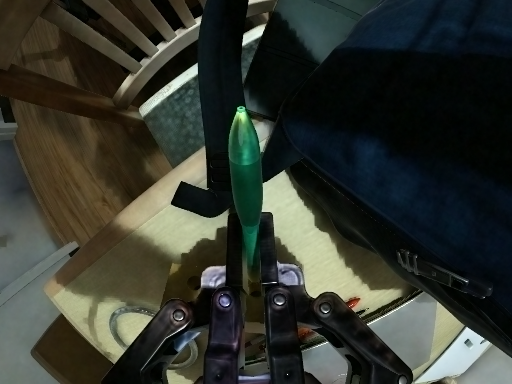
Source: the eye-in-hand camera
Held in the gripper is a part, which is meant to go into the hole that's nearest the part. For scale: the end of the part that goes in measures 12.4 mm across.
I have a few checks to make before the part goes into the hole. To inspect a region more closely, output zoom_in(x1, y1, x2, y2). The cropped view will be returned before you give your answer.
zoom_in(210, 230, 310, 330)
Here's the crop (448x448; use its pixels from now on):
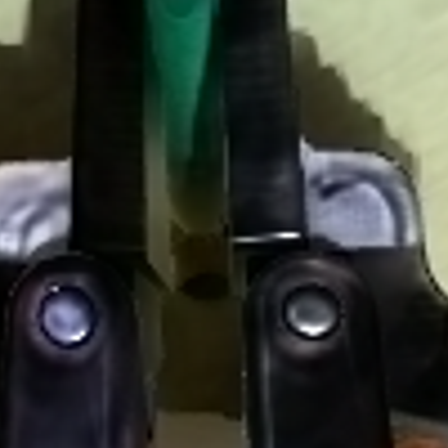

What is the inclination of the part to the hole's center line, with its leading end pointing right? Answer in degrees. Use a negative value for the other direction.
1

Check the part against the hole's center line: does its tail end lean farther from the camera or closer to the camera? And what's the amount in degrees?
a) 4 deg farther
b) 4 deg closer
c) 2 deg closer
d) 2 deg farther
b

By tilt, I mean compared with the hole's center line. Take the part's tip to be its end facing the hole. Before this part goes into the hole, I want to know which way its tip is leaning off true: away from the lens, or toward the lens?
Away from the lens

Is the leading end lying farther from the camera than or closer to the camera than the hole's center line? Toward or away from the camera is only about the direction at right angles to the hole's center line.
Farther

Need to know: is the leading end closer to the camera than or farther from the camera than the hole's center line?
Farther

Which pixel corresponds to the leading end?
(203, 222)

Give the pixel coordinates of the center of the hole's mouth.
(208, 265)

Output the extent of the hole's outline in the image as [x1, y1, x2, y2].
[170, 232, 245, 300]

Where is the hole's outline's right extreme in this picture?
(246, 264)

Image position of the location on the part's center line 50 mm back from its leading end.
(192, 101)

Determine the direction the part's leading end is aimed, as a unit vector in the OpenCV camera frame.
[0.03, 0.65, 0.76]

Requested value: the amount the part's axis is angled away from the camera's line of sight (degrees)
19 deg

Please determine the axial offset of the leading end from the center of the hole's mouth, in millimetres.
3.9 mm

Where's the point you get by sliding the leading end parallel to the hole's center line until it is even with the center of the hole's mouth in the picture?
(204, 230)

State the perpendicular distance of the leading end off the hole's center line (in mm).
7.0 mm
